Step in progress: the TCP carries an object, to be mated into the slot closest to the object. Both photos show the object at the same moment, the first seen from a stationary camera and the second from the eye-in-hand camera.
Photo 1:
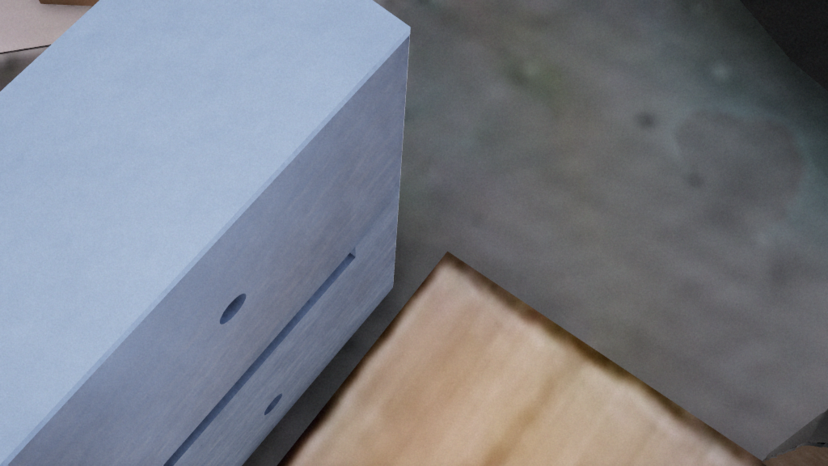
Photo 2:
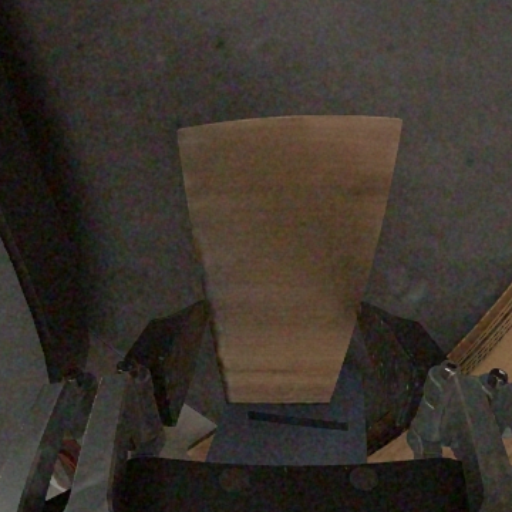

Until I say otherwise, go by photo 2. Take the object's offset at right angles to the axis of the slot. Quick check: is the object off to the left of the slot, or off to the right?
It's off to the left.
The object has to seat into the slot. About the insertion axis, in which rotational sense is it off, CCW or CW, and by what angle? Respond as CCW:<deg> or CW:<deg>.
CCW:9
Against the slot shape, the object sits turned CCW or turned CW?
CCW
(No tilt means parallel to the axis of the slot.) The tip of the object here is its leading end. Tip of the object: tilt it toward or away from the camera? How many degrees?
Toward, 14°
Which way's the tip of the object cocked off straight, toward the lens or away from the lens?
Away
